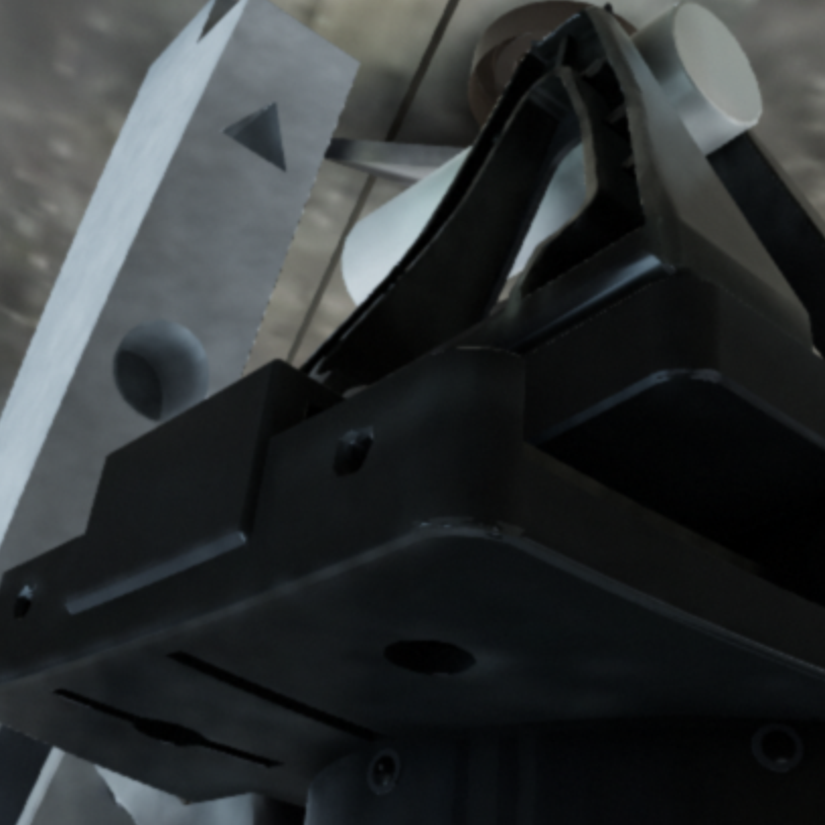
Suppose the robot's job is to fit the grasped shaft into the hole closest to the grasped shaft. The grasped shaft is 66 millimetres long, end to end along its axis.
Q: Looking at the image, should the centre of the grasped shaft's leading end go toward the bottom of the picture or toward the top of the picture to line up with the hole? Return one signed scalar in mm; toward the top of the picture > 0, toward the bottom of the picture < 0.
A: +1.3

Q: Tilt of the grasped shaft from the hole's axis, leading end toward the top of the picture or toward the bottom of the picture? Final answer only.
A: down

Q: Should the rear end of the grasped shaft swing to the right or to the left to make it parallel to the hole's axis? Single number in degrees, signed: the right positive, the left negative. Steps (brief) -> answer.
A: Leading end at (387, 275)
50 mm back along its center line: (632, 128)
If it were straight, that would be at (590, 157)
The difference has a component of 52.0 px to the right
At about 6.43 px/mm, that's 52.0 / 6.43 = 8.1 mm
Its rear end leans asin(8.1 / 50) = 9° that way, so its leading end points to the left
Answer: -9

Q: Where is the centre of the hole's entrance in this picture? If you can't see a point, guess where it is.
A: (163, 370)

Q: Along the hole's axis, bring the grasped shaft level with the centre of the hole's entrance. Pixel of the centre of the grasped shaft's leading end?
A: (188, 384)

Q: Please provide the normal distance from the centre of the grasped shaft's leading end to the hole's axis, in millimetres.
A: 6.0 mm
